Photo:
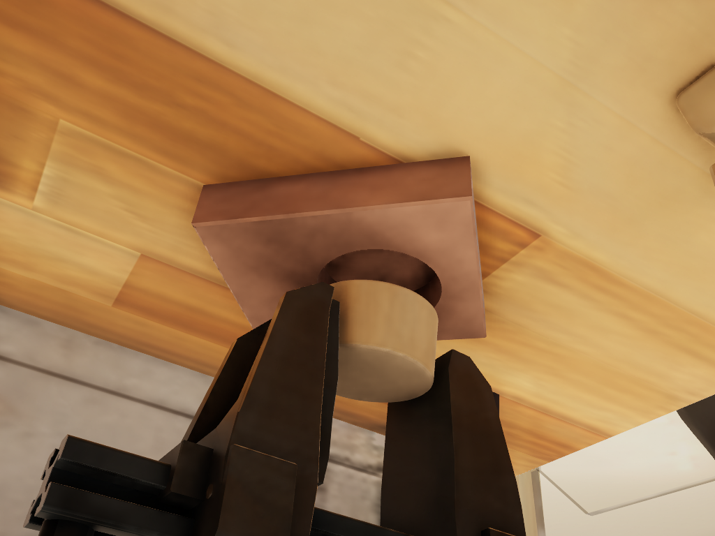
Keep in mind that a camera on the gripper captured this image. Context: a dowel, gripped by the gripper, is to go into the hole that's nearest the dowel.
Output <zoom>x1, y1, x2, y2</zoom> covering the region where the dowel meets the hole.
<zoom>230, 180, 500, 450</zoom>
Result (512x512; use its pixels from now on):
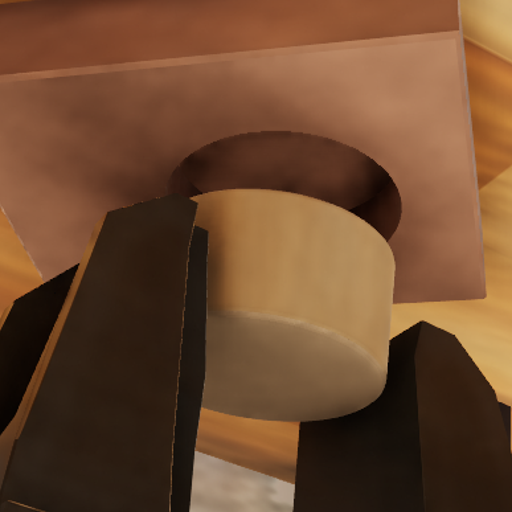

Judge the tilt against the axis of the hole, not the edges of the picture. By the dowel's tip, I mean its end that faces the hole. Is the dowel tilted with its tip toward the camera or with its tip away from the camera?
It's tilted 6° with its tip toward the camera.

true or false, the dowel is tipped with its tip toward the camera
true

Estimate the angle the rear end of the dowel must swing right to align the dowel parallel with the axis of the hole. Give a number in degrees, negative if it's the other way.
4

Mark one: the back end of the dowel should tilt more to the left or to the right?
right

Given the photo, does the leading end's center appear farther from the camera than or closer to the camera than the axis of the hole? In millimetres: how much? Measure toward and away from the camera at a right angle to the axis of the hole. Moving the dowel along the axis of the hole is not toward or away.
2.9 mm closer

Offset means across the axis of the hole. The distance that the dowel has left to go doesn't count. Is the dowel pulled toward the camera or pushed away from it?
pulled
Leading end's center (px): [272, 252]
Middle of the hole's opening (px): [282, 208]
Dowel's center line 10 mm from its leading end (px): [261, 334]
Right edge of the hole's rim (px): [401, 216]
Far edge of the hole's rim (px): [277, 275]
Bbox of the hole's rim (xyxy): [164, 131, 401, 275]
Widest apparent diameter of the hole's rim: 237 px
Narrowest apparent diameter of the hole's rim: 143 px
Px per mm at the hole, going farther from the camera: 5.2
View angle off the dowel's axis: 61 degrees
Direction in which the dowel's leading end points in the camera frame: [0.13, -0.83, 0.54]
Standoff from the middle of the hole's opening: 8.3 mm
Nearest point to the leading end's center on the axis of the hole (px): [278, 267]
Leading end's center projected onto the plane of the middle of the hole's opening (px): [276, 192]
